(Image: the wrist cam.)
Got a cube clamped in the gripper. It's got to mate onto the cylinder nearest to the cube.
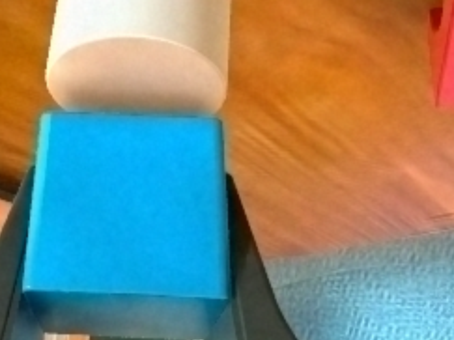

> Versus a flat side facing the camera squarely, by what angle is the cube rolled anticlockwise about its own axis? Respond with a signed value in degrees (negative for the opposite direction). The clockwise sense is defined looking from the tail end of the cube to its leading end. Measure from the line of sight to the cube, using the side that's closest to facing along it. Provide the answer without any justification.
0
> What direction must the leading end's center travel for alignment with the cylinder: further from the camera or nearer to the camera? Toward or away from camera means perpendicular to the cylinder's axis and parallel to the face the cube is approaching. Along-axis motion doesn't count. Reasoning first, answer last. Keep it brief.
Leading end at (129, 155), cylinder at (135, 91)
Gap along the axis ≈ 3.9 mm
Pushed straight on, it lands at (131, 135)
Its miss has a component of 43.7 px further from the camera
Scale that way ≈ 2.98 px/mm
Offset = 43.7 / 2.98 = 14.7 mm
So: Nearer
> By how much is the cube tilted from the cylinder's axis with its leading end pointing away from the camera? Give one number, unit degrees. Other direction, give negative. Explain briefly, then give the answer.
If it were straight, the cube would be seen about 64° from end-on
It's seen about 63° from end-on
Its tail end leans 64 - 63 = 1° nearer to the camera, so its leading end points further from the camera
So: 1
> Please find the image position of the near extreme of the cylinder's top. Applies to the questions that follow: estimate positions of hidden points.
(140, 36)
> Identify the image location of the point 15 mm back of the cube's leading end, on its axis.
(126, 235)
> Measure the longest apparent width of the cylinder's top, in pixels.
182
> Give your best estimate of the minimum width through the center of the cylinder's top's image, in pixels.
97
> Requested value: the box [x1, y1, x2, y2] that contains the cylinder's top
[45, 37, 225, 135]
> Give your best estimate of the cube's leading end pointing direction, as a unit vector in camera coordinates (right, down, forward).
[0.04, -0.91, 0.40]
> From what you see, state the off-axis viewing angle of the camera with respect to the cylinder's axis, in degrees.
58
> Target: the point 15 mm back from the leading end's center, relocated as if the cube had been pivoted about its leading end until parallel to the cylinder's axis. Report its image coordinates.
(121, 235)
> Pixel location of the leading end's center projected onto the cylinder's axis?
(132, 113)
